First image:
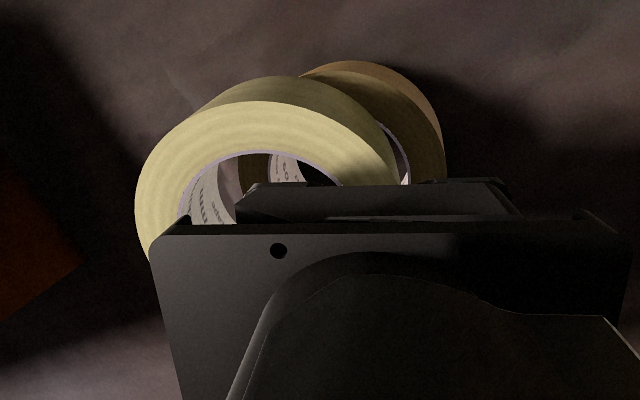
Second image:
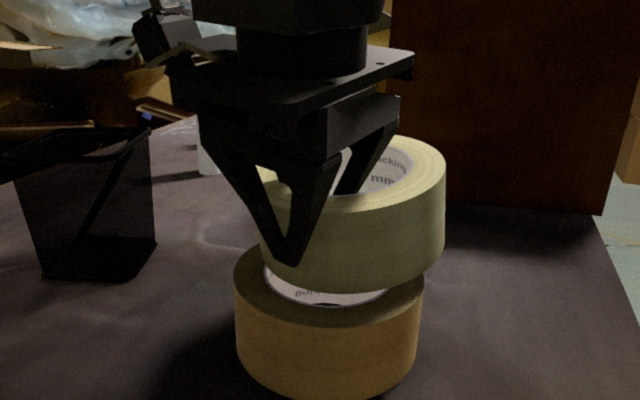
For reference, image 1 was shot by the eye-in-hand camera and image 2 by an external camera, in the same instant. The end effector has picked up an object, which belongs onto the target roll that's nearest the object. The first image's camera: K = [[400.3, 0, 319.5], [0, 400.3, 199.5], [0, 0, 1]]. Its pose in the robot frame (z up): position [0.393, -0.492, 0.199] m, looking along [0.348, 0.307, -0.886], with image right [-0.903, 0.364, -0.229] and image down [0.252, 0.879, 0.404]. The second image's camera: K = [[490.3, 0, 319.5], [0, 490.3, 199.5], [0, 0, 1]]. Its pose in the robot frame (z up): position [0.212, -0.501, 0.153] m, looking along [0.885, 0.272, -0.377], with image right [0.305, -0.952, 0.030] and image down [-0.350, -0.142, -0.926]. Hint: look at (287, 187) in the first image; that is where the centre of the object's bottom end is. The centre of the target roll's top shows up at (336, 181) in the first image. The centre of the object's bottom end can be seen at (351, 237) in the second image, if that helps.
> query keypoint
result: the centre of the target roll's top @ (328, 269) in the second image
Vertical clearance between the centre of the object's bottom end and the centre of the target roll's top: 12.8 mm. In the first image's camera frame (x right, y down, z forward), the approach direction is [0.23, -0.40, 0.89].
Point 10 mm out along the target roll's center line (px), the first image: (332, 188)
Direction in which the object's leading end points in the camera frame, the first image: [0.08, -0.46, 0.89]
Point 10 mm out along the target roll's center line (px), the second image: (329, 254)
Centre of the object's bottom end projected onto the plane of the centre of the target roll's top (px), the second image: (350, 255)
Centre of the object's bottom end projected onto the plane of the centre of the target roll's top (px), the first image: (294, 179)

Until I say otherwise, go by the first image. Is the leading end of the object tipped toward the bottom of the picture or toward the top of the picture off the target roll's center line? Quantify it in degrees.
3 deg up

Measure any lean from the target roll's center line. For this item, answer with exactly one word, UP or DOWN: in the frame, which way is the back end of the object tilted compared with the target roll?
DOWN

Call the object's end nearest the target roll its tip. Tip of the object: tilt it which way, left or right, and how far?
8° to the right

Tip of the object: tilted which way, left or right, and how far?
8° to the left

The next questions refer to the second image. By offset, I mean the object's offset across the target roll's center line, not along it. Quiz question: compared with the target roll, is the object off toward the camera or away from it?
Away from it
